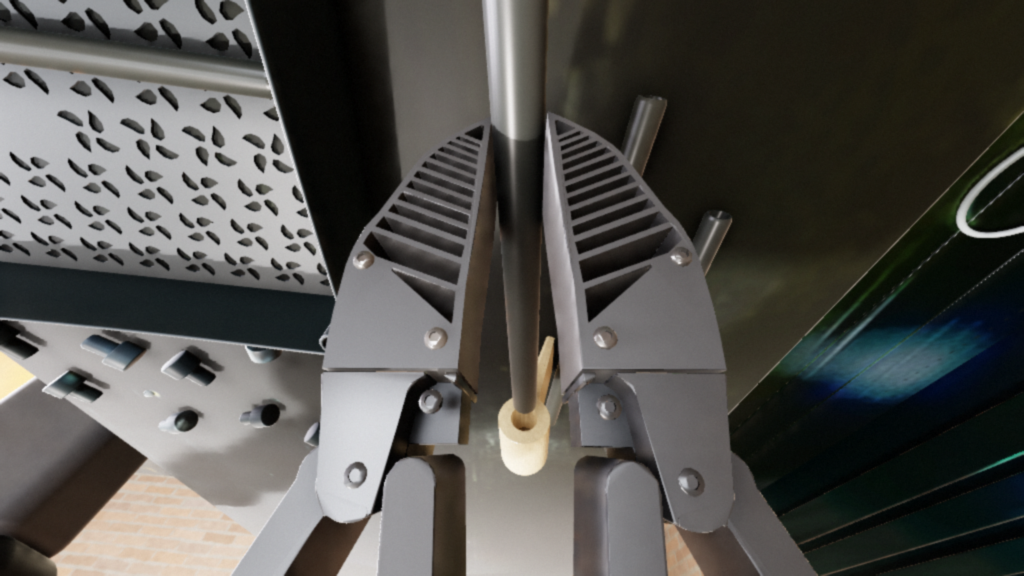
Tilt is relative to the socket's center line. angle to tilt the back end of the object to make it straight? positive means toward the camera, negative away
-5.5°
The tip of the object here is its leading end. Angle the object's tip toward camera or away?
toward
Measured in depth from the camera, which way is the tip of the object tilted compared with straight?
Away from the camera
